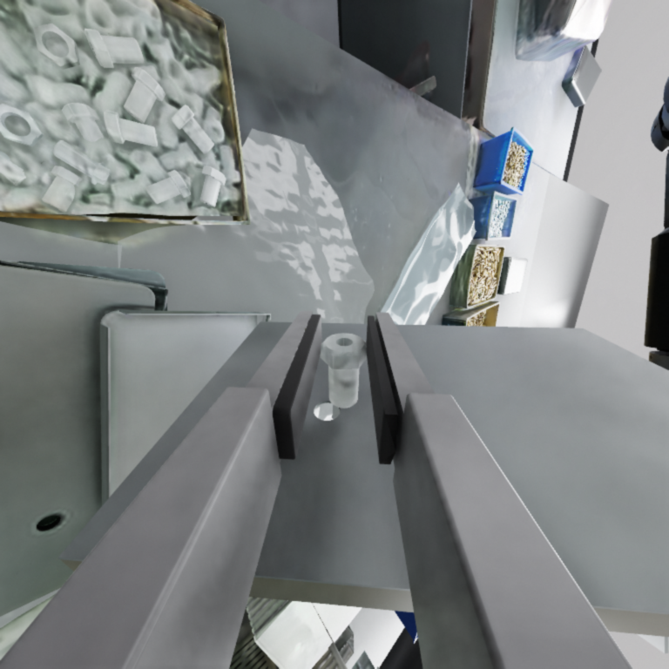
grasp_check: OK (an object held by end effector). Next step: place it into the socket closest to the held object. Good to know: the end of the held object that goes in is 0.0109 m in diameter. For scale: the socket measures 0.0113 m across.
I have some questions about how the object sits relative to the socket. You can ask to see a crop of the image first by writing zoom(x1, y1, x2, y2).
zoom(280, 310, 450, 480)
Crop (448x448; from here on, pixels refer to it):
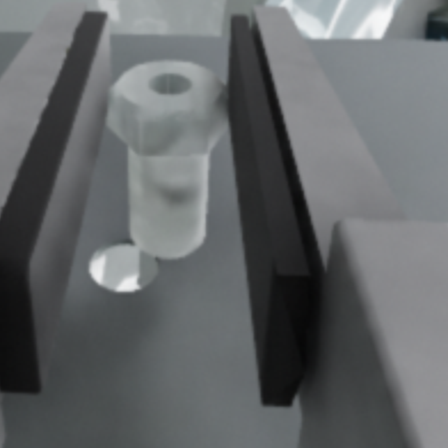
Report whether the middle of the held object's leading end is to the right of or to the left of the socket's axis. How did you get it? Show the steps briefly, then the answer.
Leading end at (167, 234), socket at (124, 265)
Gap along the axis ≈ 11.4 mm
Pushed straight in, it lands at (166, 291)
Its miss has a component of 41.8 px to the right
Scale that way ≈ 6.28 px/mm
Offset = 41.8 / 6.28 = 6.7 mm
So: Right
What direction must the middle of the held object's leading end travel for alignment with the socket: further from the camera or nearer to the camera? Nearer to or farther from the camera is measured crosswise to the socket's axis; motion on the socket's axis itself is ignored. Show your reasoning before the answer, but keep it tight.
Leading end at (167, 234), socket at (124, 265)
Gap along the axis ≈ 11.4 mm
Pushed straight in, it lands at (166, 291)
Its miss has a component of 26.8 px nearer to the camera
Scale that way ≈ 4.77 px/mm
Offset = 26.8 / 4.77 = 5.6 mm
So: Further
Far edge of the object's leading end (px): (166, 209)
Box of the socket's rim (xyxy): [89, 240, 159, 292]
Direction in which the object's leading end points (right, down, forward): [0.00, 0.89, 0.45]
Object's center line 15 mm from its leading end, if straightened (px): (168, 149)
